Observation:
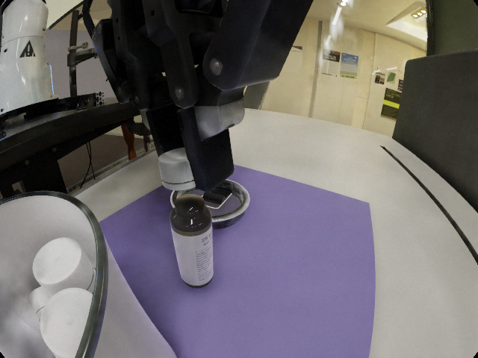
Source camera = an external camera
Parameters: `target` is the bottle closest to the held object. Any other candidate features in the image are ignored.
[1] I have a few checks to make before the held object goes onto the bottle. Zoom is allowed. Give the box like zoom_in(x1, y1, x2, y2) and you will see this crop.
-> zoom_in(140, 130, 240, 230)
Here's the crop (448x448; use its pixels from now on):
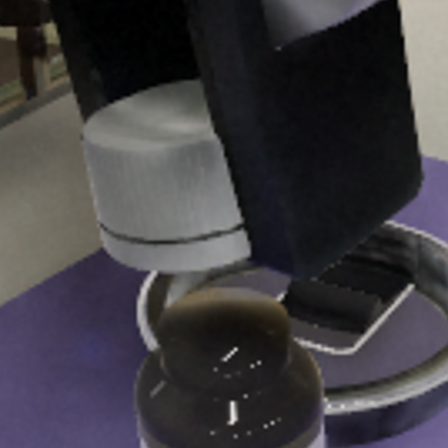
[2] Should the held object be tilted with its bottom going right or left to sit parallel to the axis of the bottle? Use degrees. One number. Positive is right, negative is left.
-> -6.5
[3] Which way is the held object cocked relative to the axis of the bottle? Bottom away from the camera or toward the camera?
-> toward
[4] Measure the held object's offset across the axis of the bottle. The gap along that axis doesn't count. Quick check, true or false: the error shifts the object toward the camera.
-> True
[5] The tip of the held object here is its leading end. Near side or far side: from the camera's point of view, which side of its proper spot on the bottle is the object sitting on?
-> Near side
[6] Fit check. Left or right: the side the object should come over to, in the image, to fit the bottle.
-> Right
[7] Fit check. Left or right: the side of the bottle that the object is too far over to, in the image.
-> Left
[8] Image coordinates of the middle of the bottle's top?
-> (223, 322)
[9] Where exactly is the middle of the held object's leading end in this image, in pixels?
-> (200, 224)
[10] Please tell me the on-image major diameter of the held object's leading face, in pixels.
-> 196
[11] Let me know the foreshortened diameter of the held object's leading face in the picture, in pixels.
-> 85
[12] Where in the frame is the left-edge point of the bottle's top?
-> (156, 326)
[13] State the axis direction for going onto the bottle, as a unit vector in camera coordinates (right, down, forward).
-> [-0.07, 0.89, 0.46]
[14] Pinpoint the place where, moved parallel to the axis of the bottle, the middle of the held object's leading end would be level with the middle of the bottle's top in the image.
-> (208, 335)
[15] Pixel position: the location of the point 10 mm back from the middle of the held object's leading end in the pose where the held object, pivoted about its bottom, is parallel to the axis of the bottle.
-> (195, 139)
